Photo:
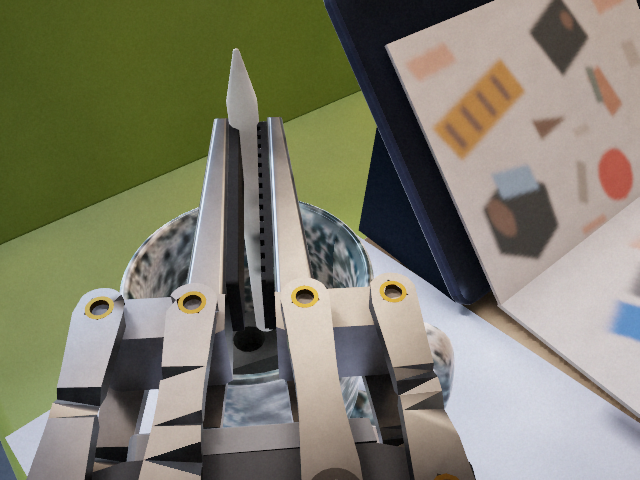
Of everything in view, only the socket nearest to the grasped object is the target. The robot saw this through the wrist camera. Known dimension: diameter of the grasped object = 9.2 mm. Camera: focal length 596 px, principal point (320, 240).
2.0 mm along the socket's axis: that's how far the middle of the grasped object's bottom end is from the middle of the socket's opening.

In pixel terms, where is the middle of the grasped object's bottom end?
(266, 325)

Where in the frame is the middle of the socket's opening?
(249, 338)

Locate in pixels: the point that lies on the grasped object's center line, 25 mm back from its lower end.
(262, 289)

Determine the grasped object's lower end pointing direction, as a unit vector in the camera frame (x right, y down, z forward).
[0.00, 0.69, 0.73]

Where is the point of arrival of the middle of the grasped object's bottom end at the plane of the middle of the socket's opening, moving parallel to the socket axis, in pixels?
(267, 328)

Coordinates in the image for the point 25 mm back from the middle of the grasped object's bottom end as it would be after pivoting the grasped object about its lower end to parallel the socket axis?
(262, 285)

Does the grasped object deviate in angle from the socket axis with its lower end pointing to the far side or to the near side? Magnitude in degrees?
3.8° to the far side

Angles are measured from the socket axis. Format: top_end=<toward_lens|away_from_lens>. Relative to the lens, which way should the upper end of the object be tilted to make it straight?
top_end=away_from_lens

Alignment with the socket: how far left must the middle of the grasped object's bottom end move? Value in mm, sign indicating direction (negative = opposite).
8.3

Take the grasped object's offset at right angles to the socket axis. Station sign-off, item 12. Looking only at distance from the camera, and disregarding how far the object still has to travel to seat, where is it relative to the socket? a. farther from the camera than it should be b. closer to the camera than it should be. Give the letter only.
a
